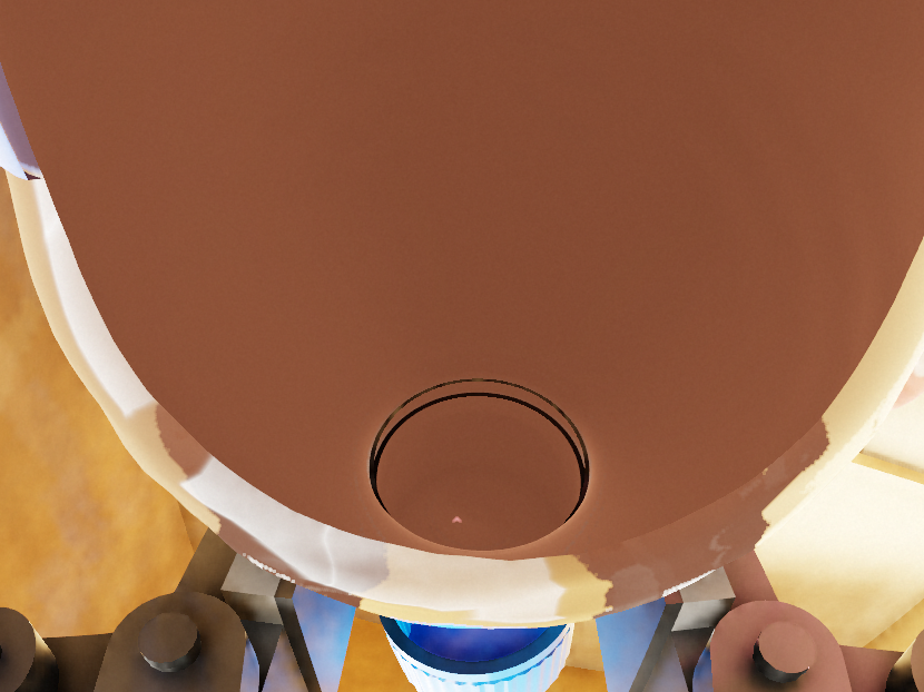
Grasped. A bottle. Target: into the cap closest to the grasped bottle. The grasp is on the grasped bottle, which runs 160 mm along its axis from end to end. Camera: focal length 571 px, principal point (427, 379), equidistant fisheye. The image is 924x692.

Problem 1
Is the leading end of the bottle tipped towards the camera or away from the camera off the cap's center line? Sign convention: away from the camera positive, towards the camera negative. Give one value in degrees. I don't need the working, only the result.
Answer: 12

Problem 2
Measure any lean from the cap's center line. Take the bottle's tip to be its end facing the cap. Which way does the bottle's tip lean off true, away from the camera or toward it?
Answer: Away

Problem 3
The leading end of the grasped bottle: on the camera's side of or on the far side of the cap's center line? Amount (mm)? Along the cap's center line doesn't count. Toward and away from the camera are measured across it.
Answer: 3.5 mm to the far side

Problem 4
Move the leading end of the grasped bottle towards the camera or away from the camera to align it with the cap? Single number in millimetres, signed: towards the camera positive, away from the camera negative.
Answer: 3.5
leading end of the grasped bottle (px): (475, 540)
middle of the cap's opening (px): (476, 583)
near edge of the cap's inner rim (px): (486, 661)
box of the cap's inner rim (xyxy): [388, 516, 564, 661]
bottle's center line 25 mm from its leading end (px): (481, 436)
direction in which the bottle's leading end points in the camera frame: [0.04, 0.67, 0.74]
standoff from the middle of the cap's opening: 5.9 mm
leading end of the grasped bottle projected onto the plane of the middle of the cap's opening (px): (478, 563)
